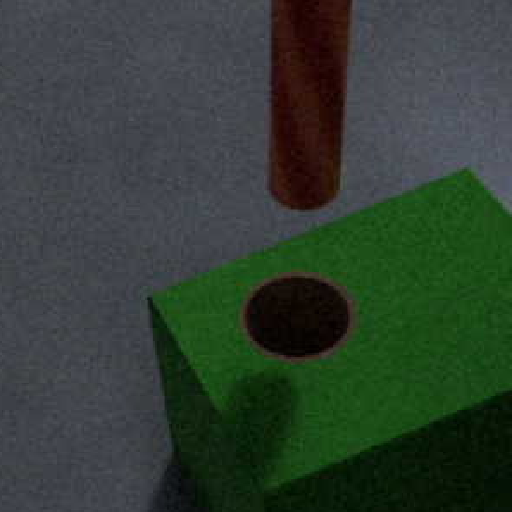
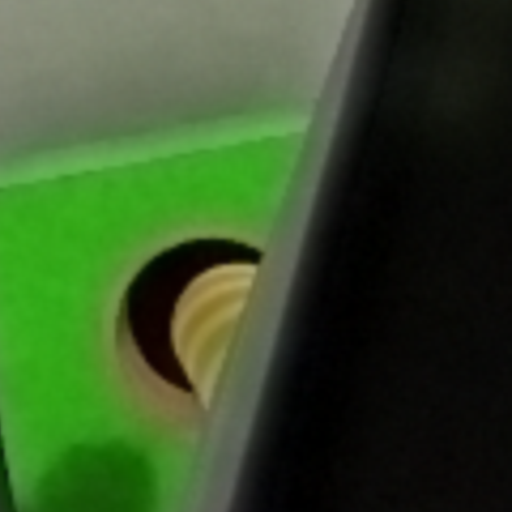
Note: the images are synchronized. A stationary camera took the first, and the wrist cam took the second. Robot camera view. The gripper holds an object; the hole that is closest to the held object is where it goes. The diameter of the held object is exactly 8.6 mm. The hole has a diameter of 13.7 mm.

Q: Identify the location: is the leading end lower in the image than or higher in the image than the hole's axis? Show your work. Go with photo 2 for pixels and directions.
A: Leading end at (238, 329), hole at (212, 335)
Gap along the axis ≈ 21.5 mm
Pushed straight in, it lands at (243, 295)
Its miss has a component of 39.6 px toward the top of the picture
Scale that way ≈ 14.1 px/mm
Offset = 39.6 / 14.1 = 2.8 mm
Answer: Higher
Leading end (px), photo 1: (303, 188)
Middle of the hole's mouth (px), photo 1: (296, 315)
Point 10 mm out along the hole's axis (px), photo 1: (295, 268)
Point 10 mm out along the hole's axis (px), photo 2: (209, 351)
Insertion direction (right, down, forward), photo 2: [0.07, -0.13, 0.99]
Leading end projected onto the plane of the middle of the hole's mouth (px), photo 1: (305, 296)
